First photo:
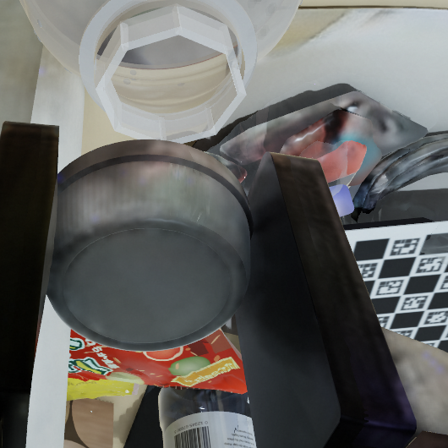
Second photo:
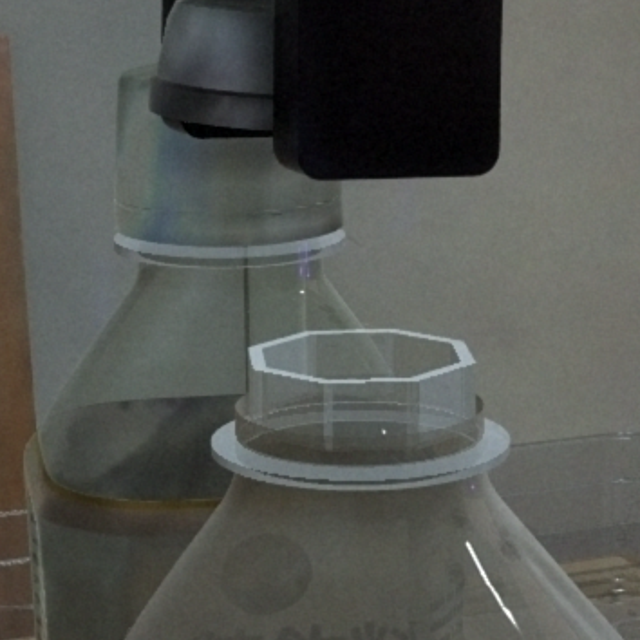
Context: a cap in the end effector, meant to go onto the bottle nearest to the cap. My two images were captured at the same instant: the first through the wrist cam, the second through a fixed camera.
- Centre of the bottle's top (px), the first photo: [170, 92]
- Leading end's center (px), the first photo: [142, 225]
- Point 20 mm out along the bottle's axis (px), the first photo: [180, 177]
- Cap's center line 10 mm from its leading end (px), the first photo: [146, 281]
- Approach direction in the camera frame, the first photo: [0.03, -0.63, 0.77]
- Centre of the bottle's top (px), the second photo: [359, 354]
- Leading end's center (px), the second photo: [292, 116]
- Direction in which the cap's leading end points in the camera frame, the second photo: [-0.04, 0.98, 0.22]
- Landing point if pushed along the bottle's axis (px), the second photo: [296, 350]
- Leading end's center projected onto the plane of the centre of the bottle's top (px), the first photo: [137, 114]

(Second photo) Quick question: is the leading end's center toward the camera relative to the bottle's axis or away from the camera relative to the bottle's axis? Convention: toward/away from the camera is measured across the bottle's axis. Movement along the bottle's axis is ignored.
Away

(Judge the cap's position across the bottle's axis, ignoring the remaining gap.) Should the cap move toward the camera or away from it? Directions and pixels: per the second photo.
toward

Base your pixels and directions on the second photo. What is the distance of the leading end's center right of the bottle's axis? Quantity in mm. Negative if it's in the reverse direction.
-7

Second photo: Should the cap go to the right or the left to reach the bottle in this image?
The right

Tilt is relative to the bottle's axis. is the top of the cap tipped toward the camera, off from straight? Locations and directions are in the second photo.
no

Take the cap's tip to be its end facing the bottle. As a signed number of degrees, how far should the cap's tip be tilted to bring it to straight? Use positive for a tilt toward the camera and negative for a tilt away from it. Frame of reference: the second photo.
-2°

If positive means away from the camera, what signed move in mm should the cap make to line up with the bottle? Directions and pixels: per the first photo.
-4 mm

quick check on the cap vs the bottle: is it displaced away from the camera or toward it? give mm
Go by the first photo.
away from the camera, 4 mm

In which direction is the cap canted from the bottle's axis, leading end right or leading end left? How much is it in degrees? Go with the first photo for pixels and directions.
1° left

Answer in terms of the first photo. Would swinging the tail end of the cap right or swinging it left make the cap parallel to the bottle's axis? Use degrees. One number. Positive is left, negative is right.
1
